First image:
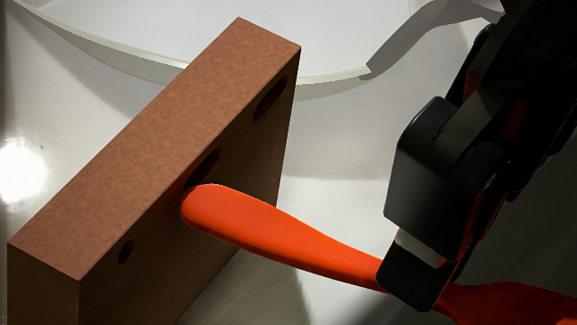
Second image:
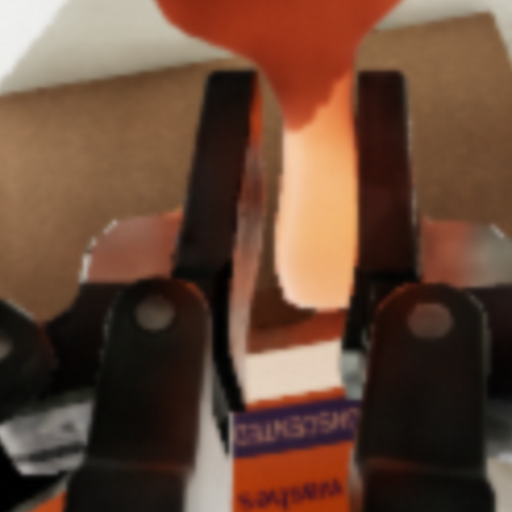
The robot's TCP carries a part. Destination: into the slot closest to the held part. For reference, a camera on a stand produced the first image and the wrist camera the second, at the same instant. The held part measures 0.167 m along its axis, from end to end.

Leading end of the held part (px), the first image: (184, 198)
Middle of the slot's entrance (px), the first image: (201, 171)
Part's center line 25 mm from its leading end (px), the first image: (244, 220)
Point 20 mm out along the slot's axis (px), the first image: (248, 194)
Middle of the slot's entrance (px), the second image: (266, 309)
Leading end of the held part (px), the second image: (335, 295)
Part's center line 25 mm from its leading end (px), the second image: (330, 260)
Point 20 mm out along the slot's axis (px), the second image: (257, 270)
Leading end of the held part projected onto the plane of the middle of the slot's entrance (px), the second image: (336, 300)
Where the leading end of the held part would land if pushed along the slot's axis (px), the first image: (177, 195)
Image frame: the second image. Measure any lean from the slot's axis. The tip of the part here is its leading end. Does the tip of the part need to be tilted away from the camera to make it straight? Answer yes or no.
no
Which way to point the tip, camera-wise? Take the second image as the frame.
Toward the camera.
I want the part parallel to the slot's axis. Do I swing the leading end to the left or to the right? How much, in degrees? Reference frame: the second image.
2 degrees left
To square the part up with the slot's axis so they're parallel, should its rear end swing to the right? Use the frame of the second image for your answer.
Yes
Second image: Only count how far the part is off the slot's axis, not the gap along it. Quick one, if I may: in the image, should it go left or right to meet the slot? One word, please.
left
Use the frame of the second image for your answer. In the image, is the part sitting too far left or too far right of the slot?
Right
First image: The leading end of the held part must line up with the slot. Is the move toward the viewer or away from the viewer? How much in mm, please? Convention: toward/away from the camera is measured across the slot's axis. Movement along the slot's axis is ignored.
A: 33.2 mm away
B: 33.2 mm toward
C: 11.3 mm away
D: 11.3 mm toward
C
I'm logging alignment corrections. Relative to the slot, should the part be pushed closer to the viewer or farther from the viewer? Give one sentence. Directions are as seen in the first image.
It should be pushed farther from the viewer.
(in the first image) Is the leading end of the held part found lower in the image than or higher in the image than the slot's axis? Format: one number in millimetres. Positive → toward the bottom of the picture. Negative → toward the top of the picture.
11.9
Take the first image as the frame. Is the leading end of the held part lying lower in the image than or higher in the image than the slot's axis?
Lower
